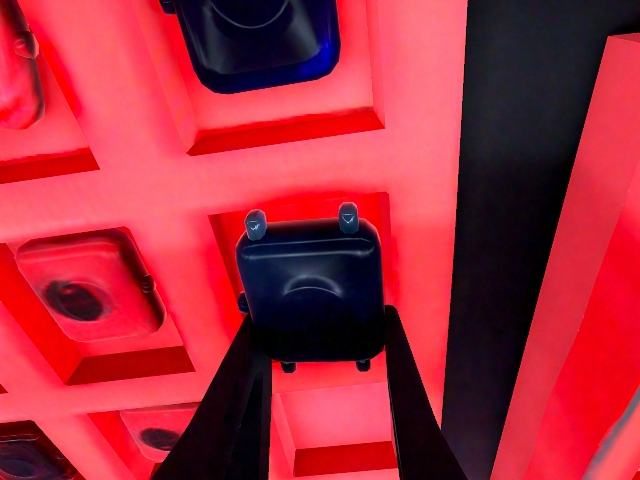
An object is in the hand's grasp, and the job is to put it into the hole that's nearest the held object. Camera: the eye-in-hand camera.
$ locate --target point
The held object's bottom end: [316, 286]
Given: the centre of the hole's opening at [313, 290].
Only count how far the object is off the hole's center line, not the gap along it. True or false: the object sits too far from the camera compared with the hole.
False
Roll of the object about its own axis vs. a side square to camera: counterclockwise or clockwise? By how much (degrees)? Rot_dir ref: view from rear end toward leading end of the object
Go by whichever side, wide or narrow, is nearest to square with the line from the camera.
Counterclockwise, 14 degrees
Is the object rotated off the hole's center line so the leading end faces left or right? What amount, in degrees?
Right, 6 degrees
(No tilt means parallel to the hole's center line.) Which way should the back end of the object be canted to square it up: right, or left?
It should be canted right.
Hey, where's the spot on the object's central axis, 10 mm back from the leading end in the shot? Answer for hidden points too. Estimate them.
[312, 312]
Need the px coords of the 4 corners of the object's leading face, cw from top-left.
[235, 222], [378, 211], [386, 341], [268, 345]
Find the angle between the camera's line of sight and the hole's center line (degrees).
40 degrees
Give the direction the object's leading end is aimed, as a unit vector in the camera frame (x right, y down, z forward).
[0.08, -0.52, 0.85]
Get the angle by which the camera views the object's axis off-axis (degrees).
38 degrees
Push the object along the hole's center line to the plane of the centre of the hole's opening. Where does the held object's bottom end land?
[316, 260]
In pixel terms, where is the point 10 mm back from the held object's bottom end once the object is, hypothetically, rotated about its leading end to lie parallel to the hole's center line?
[317, 313]
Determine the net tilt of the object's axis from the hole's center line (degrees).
6 degrees
